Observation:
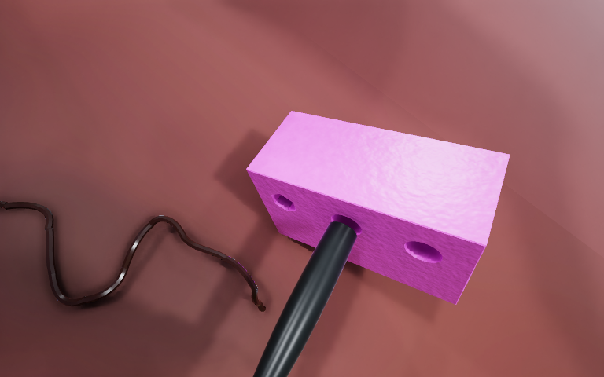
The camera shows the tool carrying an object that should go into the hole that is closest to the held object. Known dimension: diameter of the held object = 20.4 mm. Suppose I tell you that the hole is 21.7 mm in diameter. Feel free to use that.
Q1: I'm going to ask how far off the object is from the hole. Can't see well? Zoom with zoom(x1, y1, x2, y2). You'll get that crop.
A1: zoom(250, 197, 430, 377)
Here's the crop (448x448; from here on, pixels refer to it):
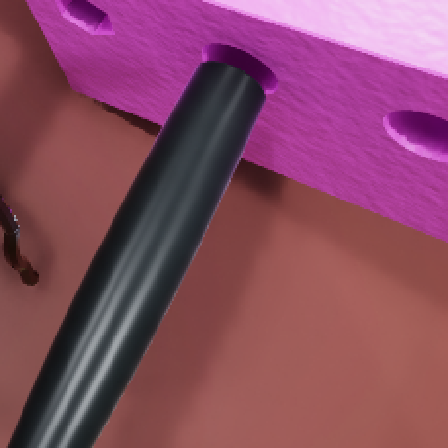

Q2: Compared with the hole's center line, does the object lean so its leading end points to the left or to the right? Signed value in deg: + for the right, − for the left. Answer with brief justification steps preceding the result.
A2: Leading end at (231, 81)
50 mm back along its center line: (141, 262)
If it were straight, that would be at (139, 260)
The difference has a component of 3.0 px to the right
At about 4.49 px/mm, that's 3.0 / 4.49 = 0.7 mm
Its back end leans asin(0.7 / 50) = 1° that way, so its leading end points to the left
So: -1

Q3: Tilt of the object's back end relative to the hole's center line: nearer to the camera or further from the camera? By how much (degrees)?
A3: Further, 1°

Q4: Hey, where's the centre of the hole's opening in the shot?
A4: (238, 69)

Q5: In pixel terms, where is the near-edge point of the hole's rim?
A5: (247, 52)

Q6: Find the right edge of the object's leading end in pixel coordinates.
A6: (266, 99)

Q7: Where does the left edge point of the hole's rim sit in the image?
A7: (201, 49)

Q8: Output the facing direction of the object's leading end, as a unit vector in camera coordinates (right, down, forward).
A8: [0.47, -0.76, 0.45]

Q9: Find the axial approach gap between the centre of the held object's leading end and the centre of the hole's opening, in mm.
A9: 4.9 mm

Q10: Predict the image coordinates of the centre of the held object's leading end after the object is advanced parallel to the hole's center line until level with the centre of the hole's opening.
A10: (239, 66)

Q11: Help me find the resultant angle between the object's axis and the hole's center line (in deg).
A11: 1°
